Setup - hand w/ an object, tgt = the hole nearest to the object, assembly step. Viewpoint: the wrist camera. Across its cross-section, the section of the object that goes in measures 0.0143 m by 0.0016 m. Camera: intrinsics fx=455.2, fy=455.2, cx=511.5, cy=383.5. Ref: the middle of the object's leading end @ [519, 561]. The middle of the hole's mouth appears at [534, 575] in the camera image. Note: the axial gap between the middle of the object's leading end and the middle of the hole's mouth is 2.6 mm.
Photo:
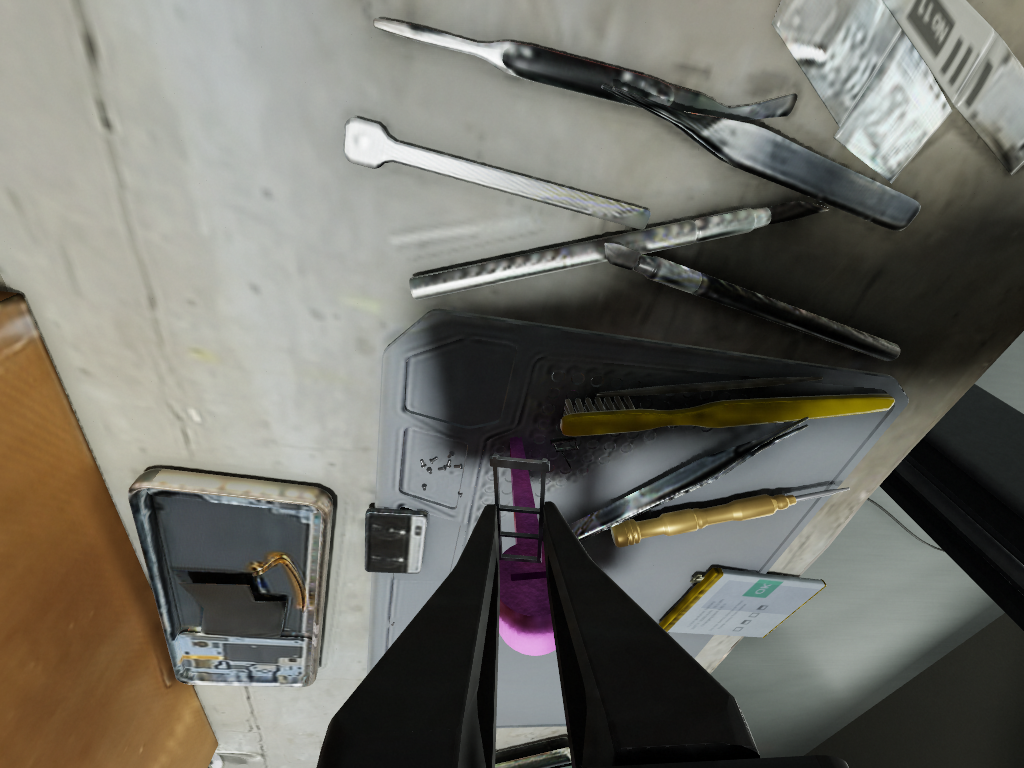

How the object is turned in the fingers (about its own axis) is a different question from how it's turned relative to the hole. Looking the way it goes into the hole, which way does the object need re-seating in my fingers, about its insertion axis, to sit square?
Counterclockwise
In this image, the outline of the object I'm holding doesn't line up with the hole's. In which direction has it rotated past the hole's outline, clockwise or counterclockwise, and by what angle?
Clockwise, 14°.
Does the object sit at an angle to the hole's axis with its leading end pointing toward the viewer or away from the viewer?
Toward
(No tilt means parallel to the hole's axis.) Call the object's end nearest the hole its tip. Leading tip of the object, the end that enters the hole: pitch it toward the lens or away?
Away
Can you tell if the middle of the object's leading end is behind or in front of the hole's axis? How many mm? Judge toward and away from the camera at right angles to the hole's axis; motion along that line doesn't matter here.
Behind, 3.4 mm
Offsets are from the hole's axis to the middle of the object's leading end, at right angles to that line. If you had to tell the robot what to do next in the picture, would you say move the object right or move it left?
I'd say move it right.
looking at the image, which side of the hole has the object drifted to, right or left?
left
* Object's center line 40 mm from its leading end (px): [518, 463]
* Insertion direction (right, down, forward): [0.02, 0.82, 0.57]
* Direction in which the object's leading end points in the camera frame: [0.01, 0.87, 0.50]
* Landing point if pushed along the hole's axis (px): [519, 565]
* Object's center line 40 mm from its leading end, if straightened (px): [517, 472]
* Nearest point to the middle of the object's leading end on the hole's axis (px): [534, 570]
